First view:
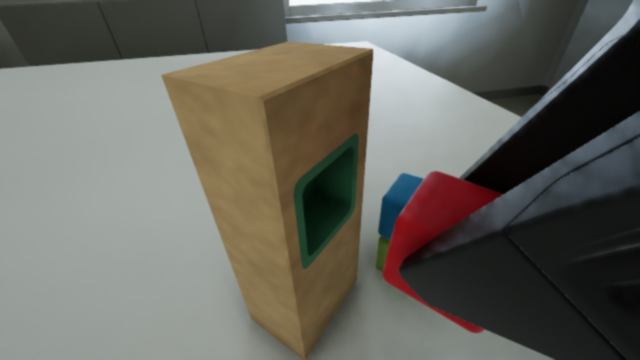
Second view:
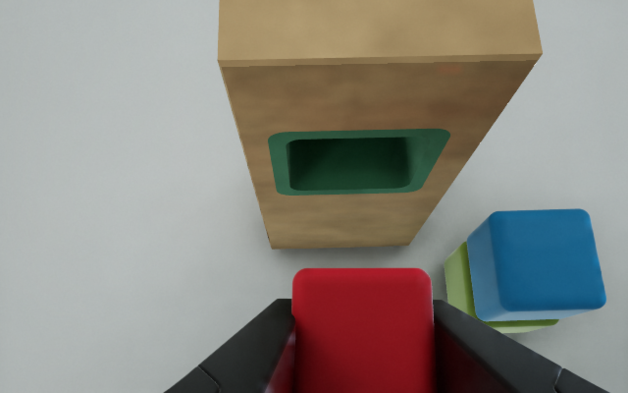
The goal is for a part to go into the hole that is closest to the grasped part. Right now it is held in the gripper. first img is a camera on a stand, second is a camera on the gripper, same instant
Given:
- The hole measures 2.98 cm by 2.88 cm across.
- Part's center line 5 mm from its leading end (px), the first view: x=421, y=231
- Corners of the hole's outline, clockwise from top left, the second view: x=285, y=139, x=433, y=136, x=407, y=188, x=290, y=190
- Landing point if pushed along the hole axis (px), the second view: x=352, y=160
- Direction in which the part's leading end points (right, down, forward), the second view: [0.00, -0.96, 0.26]
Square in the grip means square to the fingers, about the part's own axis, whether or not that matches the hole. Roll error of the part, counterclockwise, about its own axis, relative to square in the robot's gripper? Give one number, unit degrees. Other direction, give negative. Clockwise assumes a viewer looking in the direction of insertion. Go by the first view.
2
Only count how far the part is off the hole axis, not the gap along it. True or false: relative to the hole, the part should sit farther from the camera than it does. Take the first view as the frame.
True
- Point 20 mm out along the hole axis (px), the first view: x=388, y=224
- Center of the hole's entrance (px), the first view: x=331, y=201
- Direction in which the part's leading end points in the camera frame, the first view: [-0.81, -0.37, 0.46]
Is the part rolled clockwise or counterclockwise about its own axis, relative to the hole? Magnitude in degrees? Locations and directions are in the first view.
2 degrees counterclockwise
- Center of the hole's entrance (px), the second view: x=353, y=166
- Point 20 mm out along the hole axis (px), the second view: x=358, y=256
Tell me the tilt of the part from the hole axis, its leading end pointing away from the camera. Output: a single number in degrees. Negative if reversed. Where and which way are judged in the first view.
-1
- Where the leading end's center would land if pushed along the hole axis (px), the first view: x=330, y=194
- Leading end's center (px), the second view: x=358, y=275
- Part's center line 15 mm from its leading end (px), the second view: x=359, y=353
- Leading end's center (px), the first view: x=404, y=223
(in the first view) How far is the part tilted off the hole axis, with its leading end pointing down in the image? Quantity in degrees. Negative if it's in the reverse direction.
-4
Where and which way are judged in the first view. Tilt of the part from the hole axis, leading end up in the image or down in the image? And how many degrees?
4 degrees up
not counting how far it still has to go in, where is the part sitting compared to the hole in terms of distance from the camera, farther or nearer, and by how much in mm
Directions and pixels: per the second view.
nearer, 3 mm
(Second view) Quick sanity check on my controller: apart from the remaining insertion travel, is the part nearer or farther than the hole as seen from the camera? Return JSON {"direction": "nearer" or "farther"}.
{"direction": "nearer"}
